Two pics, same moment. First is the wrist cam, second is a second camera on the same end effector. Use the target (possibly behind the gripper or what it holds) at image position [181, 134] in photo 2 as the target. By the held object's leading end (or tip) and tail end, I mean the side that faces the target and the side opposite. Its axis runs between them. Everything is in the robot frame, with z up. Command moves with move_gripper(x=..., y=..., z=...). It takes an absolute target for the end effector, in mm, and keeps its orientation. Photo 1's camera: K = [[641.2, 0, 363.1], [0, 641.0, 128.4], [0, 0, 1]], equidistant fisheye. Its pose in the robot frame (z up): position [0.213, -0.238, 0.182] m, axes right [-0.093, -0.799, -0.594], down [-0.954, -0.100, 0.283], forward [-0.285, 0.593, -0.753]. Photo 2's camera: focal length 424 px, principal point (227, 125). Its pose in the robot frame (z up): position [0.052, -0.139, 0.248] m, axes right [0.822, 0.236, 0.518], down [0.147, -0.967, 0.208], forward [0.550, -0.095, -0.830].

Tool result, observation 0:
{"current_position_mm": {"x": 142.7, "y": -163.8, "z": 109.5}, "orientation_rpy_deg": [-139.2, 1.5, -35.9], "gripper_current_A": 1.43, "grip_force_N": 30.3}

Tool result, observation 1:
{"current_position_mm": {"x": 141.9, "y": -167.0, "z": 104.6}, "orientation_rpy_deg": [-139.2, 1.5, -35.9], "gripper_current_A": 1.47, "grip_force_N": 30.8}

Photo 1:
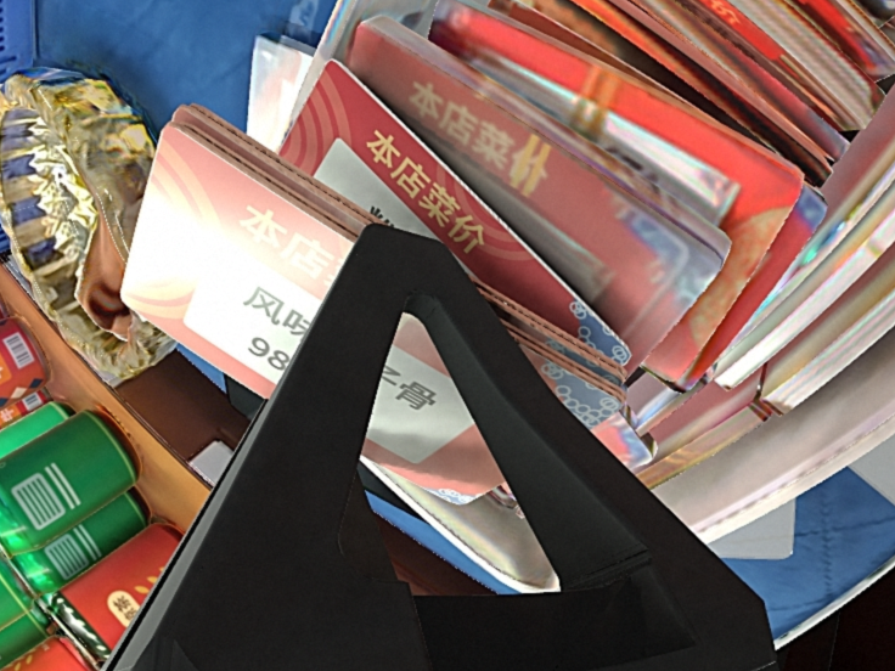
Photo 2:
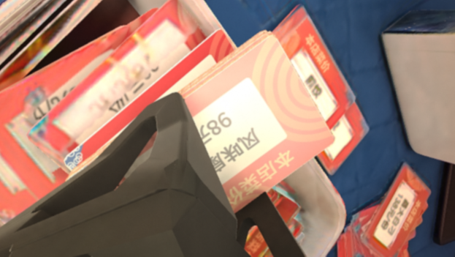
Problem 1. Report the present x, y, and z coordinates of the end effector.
{"x": 141.9, "y": -167.0, "z": 104.6}
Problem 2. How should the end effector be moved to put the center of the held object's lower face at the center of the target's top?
move_gripper(x=141.4, y=-165.8, z=80.5)
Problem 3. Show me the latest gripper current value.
1.47 A
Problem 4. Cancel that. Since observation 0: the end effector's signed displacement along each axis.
{"x": -0.8, "y": -3.2, "z": -4.9}
